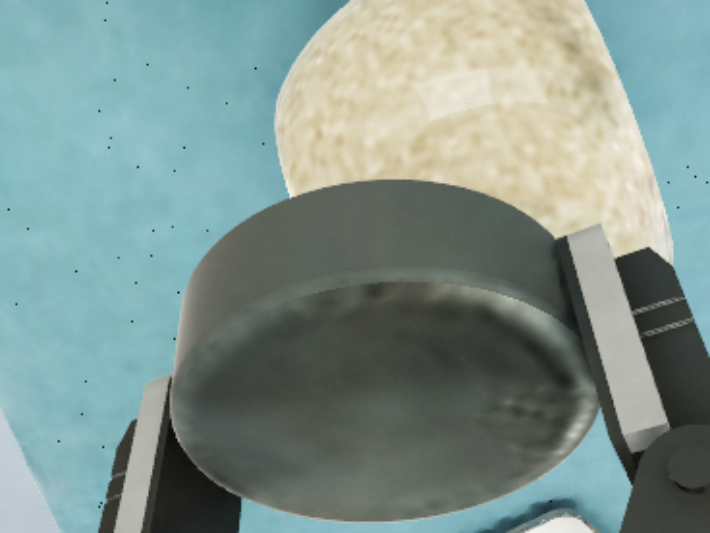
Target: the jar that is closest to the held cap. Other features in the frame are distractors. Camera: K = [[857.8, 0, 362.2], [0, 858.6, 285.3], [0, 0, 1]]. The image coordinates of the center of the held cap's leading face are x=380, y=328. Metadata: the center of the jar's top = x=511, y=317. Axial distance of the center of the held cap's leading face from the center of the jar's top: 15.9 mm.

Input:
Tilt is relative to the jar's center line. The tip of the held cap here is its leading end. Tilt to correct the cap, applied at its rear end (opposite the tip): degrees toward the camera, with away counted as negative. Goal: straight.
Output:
9.0°
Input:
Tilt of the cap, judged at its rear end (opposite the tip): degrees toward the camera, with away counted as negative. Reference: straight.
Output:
-9.0°
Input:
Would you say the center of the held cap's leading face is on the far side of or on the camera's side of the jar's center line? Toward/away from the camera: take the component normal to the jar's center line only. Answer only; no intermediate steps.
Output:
camera's side
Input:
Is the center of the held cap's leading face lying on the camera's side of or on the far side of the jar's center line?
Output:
camera's side
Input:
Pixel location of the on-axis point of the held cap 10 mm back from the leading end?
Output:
x=384, y=377
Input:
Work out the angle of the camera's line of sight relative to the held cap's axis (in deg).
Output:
50.9
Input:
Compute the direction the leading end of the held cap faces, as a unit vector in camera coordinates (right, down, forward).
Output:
[-0.05, -0.74, 0.67]
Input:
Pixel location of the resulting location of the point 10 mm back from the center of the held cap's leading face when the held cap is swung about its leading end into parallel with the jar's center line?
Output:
x=384, y=370
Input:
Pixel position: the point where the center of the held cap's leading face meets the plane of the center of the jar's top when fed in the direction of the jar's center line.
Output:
x=376, y=269
